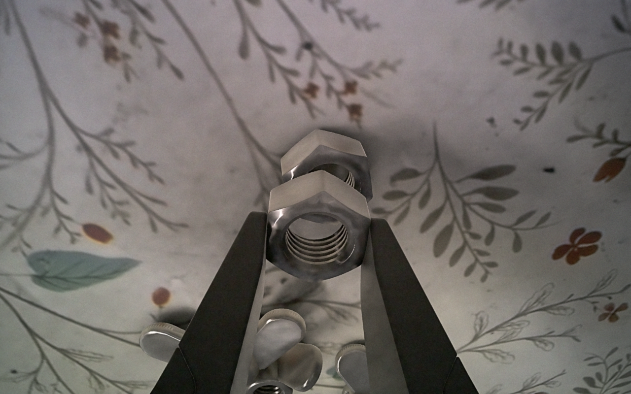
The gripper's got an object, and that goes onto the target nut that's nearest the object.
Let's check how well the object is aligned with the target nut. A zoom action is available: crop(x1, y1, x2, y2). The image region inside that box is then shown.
crop(160, 120, 370, 330)
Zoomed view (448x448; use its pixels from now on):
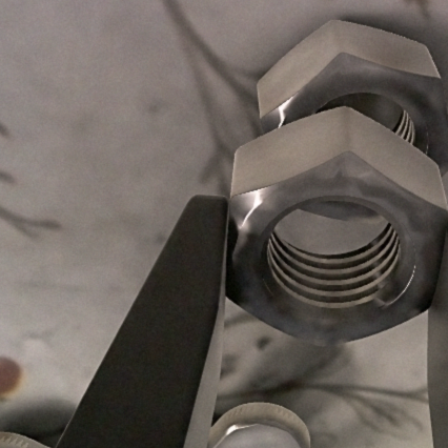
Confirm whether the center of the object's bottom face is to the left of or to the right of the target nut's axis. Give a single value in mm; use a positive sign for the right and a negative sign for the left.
-4.9
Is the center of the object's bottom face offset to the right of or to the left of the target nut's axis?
left
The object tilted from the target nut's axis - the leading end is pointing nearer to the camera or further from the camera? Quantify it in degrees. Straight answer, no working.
further, 2°
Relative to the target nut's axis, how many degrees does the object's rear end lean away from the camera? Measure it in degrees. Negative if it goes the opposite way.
-2
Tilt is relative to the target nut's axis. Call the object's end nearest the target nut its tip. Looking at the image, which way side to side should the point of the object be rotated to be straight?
Left
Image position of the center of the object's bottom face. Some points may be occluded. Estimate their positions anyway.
[331, 199]
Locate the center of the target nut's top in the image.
[360, 148]
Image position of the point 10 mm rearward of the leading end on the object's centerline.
[334, 251]
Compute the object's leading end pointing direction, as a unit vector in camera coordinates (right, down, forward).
[-0.03, -0.53, 0.85]
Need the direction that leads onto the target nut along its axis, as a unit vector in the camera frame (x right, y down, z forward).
[-0.11, -0.54, 0.84]
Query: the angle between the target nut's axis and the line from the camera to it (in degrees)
33°
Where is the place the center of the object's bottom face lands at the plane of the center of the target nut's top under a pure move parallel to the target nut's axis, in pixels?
[322, 153]
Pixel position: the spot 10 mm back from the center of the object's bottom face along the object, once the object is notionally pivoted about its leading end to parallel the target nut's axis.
[341, 252]
